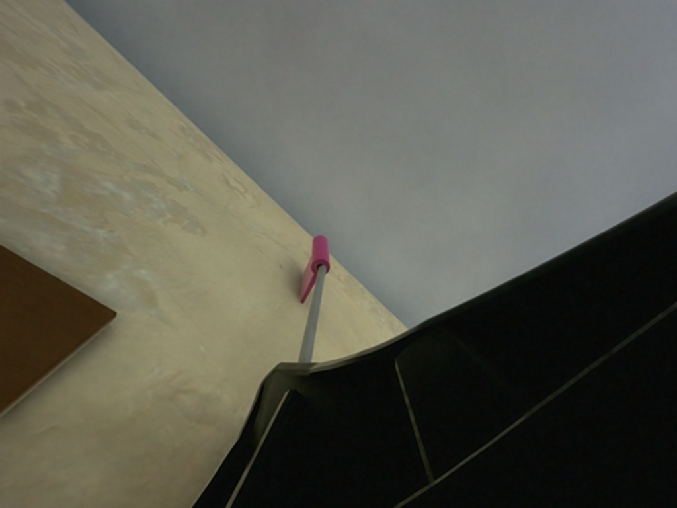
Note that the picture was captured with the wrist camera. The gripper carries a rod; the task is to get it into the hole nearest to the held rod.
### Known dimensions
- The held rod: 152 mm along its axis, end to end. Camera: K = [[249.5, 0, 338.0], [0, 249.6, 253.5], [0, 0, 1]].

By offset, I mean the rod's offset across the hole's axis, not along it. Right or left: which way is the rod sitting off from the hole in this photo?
right
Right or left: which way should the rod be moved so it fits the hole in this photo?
left
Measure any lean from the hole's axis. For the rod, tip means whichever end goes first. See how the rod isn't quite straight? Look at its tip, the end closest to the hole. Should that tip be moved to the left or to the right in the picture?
Left
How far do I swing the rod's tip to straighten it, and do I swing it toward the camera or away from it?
6°, toward the camera
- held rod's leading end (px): (323, 265)
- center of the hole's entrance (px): (320, 267)
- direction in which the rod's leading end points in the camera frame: [0.02, -0.38, 0.93]
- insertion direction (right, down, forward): [-0.07, -0.46, 0.88]
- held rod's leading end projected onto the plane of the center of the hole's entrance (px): (323, 264)
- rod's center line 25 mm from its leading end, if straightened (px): (323, 281)
